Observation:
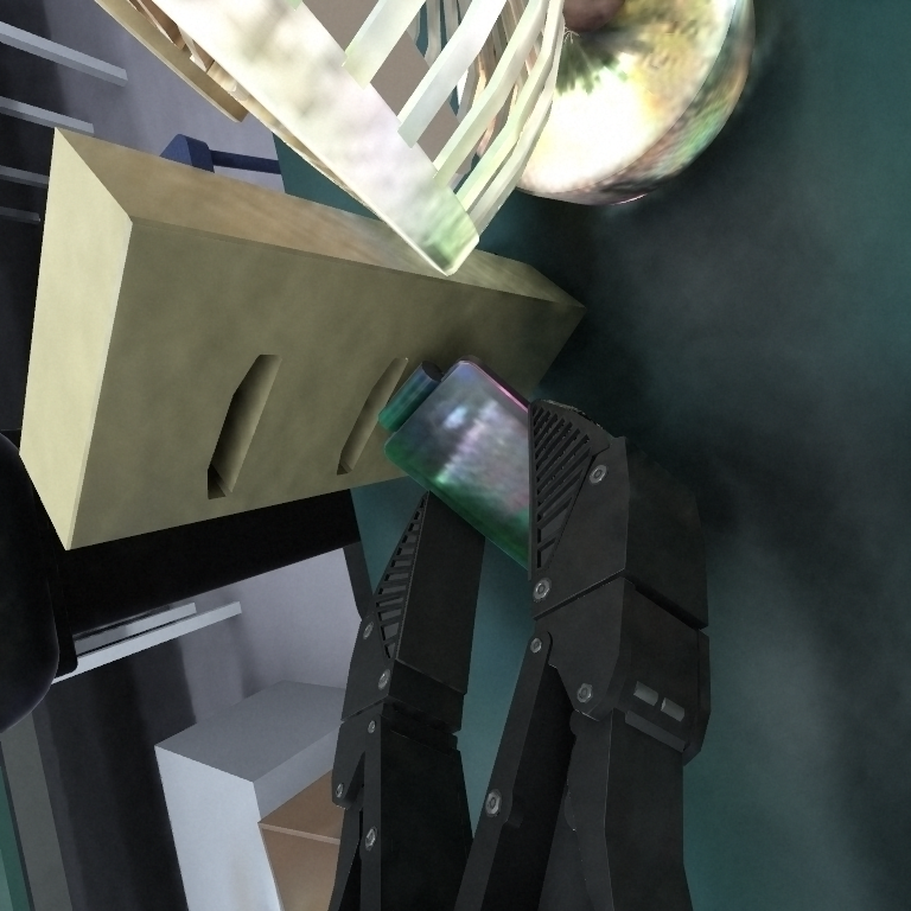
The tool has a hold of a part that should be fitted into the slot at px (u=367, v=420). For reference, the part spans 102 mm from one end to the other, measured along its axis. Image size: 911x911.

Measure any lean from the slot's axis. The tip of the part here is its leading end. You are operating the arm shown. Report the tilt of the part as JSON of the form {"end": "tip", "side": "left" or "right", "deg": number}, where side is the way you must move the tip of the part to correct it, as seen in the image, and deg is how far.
{"end": "tip", "side": "right", "deg": 8}

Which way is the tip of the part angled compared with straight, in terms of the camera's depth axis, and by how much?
Toward the camera, 33°

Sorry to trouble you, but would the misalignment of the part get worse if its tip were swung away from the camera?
No

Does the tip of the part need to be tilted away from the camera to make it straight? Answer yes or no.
yes

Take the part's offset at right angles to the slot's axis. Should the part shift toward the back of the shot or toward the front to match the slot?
Toward the back

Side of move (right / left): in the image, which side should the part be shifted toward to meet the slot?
Left

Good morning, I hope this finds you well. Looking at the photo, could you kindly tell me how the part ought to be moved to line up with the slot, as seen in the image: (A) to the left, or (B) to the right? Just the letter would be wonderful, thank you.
A

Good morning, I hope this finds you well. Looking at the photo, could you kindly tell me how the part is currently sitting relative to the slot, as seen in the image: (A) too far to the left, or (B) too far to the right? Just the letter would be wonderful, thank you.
B
